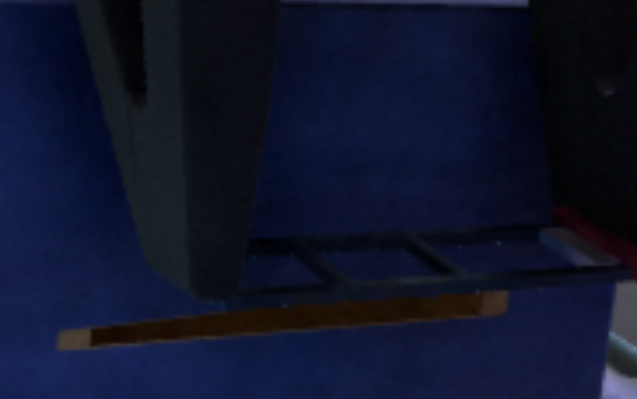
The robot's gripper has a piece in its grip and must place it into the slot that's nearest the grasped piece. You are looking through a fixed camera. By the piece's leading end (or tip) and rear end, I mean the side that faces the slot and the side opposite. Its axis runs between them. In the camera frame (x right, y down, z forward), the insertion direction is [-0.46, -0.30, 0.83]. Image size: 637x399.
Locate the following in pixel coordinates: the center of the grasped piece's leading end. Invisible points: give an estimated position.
(381, 226)
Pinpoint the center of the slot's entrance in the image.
(298, 312)
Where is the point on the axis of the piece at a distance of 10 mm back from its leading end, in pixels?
(429, 261)
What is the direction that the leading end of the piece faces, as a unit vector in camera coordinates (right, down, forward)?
[-0.46, -0.31, 0.83]
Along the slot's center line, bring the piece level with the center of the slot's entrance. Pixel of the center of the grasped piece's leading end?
(336, 194)
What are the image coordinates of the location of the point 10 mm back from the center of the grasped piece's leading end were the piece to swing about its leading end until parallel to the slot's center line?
(429, 261)
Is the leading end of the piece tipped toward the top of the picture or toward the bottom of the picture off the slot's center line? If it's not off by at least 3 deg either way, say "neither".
neither
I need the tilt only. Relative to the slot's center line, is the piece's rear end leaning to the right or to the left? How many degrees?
0.2 deg left
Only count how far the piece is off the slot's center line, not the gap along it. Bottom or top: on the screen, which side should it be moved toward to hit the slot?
bottom
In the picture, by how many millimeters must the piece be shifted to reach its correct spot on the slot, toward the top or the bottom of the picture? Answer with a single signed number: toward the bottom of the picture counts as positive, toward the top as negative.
+12 mm
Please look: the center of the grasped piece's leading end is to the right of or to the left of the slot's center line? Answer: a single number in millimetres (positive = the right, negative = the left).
4
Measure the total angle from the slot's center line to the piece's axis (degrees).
0.3
